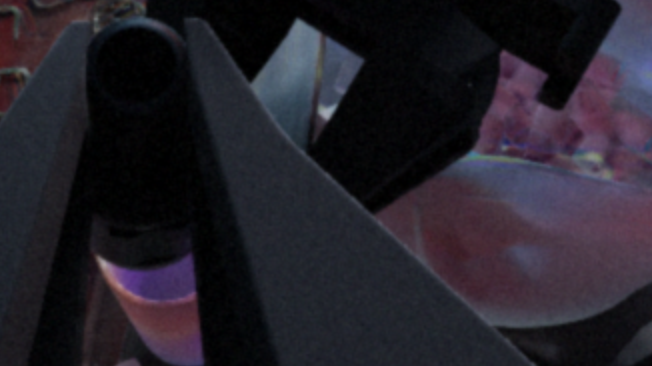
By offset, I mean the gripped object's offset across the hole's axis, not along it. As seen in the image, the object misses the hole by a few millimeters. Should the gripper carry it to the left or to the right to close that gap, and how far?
To the right, 1.3 mm

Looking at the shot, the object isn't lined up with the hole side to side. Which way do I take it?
Right

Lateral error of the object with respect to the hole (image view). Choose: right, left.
Left

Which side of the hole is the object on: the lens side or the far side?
the lens side

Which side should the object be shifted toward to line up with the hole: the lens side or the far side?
the far side

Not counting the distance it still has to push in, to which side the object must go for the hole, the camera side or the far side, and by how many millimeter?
To the far side, 2.0 mm.

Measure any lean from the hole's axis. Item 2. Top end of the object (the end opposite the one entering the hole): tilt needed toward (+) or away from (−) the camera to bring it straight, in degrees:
-6°

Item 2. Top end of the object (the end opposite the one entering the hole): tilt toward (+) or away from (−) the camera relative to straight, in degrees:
6°

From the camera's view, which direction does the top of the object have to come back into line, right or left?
Left

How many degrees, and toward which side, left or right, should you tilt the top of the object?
5 degrees, left

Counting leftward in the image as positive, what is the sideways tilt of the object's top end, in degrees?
-5°
